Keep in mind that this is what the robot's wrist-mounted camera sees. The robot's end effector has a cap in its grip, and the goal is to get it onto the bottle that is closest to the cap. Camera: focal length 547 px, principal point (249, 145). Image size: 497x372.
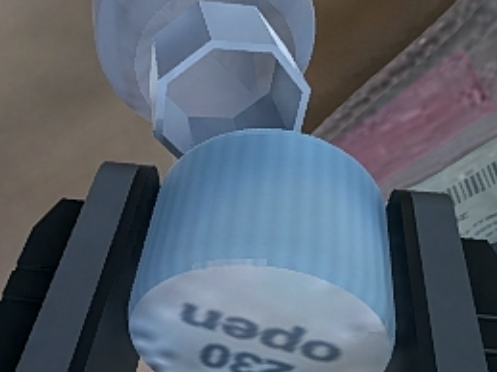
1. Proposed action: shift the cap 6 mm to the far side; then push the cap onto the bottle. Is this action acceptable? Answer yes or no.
No. That move goes the wrong way. Swing the cap's tail end 17° right, pivoting on its leading end. Shift the cap 6 mm to the near side. Then push it straight on.
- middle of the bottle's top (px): (232, 112)
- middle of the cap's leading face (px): (270, 214)
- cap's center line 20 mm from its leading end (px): (259, 332)
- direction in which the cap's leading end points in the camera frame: [0.10, -0.62, 0.78]
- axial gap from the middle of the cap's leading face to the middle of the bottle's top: 21 mm
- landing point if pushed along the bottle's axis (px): (245, 140)
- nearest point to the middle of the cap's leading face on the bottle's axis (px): (256, 185)
